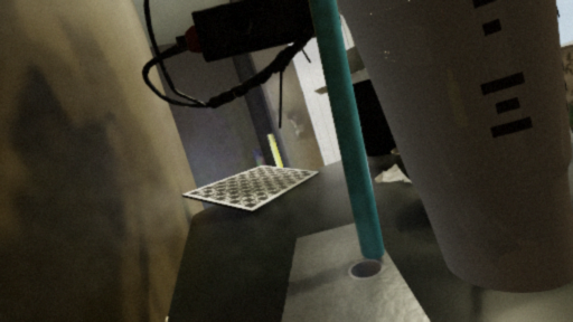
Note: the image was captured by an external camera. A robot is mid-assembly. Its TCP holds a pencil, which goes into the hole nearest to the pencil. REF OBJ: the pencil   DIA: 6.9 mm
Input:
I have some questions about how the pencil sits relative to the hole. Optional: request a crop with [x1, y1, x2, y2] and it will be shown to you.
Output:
[290, 130, 440, 280]
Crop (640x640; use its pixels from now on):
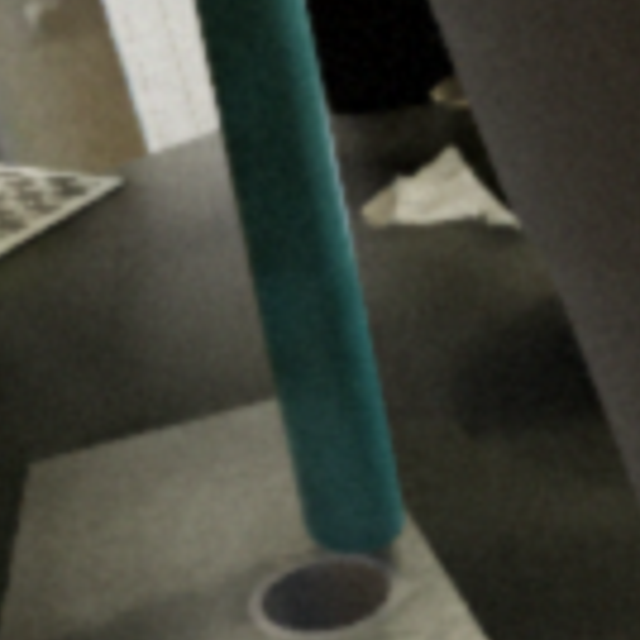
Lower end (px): [355, 534]
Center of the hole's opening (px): [324, 595]
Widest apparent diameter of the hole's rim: 130 px
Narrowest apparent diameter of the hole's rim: 69 px
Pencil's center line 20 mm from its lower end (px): [301, 266]
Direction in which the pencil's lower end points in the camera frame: [0.23, 0.96, 0.14]
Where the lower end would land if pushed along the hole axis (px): [361, 551]
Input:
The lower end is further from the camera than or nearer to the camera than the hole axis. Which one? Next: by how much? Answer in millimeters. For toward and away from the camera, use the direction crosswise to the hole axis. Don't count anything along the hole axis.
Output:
4.6 mm further
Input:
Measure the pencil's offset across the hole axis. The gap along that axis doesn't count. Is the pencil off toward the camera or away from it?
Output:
away
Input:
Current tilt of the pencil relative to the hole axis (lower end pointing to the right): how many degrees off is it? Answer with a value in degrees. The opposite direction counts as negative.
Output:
-5
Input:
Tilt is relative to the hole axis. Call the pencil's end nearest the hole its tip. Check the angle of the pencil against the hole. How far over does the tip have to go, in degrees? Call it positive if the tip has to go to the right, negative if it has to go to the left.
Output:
+5°
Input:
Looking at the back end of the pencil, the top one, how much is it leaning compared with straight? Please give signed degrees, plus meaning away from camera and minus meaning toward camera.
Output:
-4°
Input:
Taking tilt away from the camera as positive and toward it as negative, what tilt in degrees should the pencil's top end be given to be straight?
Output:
+4°
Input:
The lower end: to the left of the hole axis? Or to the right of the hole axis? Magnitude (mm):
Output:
3.2 mm right
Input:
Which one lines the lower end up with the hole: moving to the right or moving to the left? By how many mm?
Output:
3.2 mm left
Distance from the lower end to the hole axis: 5.6 mm
